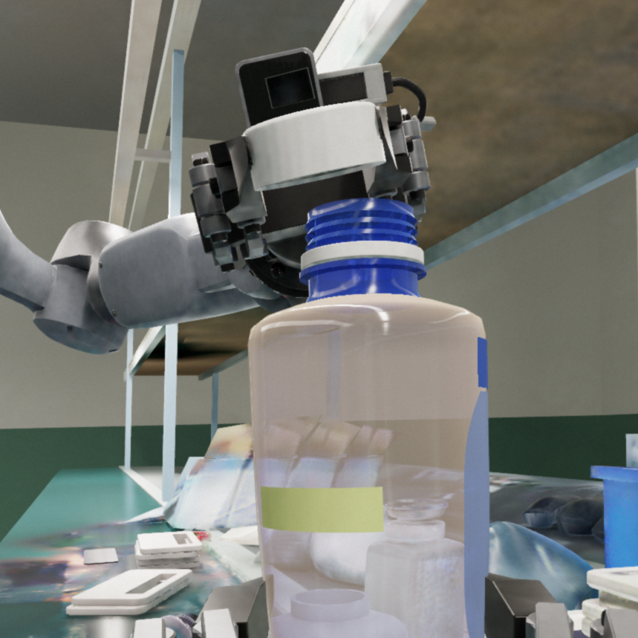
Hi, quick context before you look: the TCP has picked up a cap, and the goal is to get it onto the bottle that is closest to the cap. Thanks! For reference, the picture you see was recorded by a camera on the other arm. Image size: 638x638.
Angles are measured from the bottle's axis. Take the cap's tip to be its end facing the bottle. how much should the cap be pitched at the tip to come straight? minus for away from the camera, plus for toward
+16°

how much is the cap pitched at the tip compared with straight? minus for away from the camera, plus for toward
-16°

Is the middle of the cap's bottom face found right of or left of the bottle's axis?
left

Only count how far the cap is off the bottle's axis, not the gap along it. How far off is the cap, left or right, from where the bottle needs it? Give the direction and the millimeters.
11 mm left

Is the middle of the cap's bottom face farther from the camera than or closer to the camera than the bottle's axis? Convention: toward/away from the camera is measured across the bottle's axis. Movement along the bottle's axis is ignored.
closer

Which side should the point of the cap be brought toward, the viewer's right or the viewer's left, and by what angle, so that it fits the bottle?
The viewer's left, 10°

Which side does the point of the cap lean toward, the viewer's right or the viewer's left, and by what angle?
The viewer's right, 10°
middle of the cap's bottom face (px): (320, 176)
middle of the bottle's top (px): (360, 213)
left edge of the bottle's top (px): (307, 215)
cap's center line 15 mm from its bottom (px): (308, 118)
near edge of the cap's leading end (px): (321, 172)
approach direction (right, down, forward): [0.03, 1.00, 0.03]
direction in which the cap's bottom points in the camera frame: [0.20, 0.94, 0.29]
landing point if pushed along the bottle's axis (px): (320, 207)
